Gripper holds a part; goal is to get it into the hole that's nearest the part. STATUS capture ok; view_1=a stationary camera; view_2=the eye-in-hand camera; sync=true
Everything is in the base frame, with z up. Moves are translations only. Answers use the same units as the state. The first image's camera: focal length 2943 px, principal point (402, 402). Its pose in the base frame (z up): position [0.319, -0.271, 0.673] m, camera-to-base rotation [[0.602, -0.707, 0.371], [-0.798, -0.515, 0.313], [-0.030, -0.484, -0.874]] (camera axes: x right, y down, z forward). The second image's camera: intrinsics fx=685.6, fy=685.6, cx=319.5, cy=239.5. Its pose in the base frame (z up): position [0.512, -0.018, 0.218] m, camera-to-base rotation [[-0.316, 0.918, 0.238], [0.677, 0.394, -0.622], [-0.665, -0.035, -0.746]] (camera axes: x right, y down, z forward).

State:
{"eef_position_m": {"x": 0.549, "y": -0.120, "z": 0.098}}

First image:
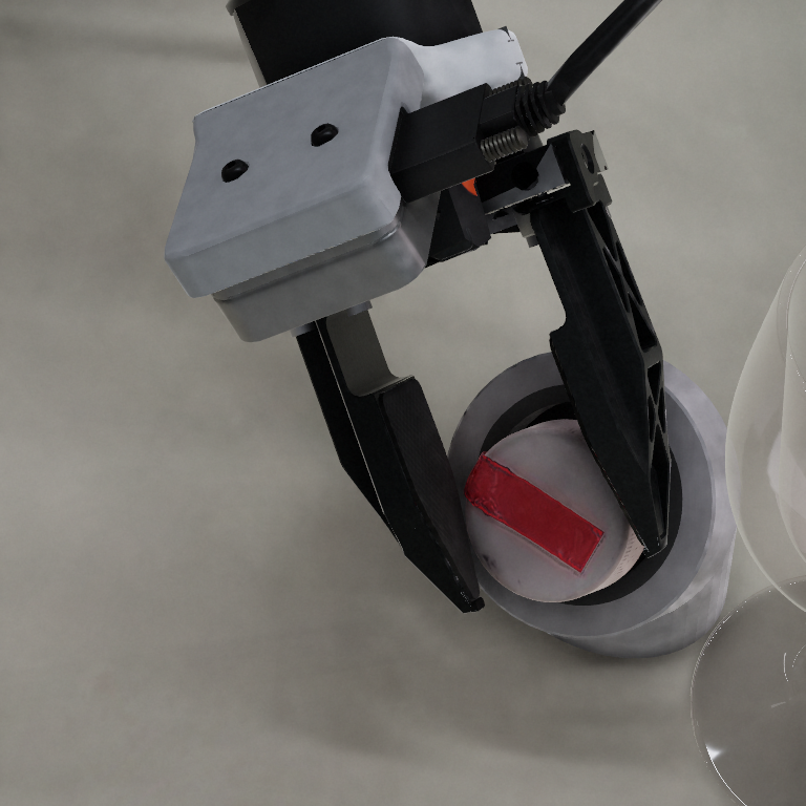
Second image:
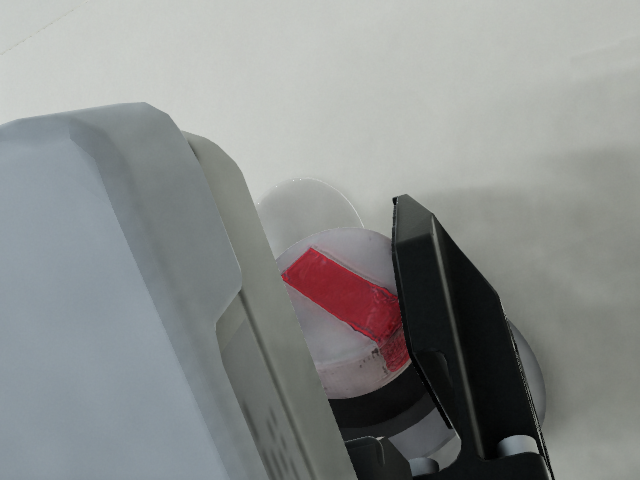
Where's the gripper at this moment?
{"x": 0.549, "y": -0.120, "z": 0.098}
